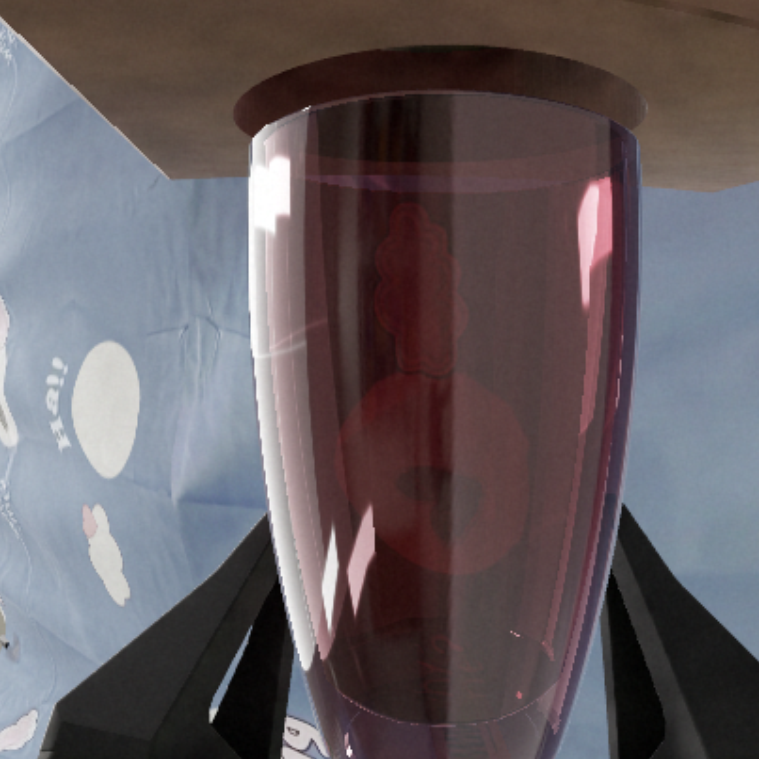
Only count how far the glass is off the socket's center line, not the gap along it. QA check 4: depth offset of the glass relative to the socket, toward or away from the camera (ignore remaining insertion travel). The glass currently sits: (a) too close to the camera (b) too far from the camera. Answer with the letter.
b
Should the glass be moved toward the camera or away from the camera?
toward the camera
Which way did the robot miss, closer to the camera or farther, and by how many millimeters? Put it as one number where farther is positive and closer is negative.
+4.7 mm
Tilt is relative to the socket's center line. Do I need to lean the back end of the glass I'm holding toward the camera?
No.
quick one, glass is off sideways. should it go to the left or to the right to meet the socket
to the left
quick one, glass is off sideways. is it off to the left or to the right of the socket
to the right
